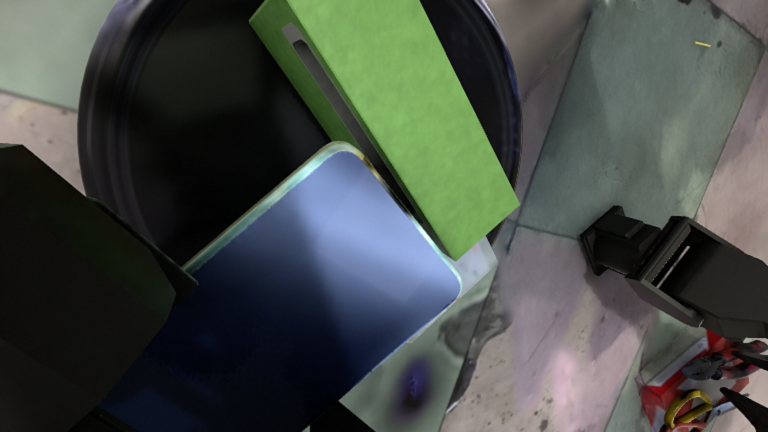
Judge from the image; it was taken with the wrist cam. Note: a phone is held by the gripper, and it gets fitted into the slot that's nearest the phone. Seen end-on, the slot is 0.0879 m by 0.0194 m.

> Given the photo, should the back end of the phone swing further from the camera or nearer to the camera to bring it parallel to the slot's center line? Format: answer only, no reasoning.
nearer
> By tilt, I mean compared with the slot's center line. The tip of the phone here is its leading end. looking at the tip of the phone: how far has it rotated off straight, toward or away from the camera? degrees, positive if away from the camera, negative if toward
-8°
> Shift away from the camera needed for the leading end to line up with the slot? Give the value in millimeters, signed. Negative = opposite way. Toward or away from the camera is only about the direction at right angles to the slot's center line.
+6.6
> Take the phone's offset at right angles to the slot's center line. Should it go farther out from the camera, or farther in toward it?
Farther out from the camera, 6.6 mm.
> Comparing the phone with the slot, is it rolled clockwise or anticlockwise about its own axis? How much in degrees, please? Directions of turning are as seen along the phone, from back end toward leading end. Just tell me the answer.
anticlockwise, 4°
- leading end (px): [410, 214]
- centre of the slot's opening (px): [362, 141]
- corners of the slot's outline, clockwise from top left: [290, 43], [302, 37], [425, 226], [405, 214]
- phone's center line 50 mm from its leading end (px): [313, 297]
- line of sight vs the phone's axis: 86°
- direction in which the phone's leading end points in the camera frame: [0.76, -0.65, 0.01]
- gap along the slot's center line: 5.1 mm
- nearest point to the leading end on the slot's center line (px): [353, 148]
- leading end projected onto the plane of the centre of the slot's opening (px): [420, 206]
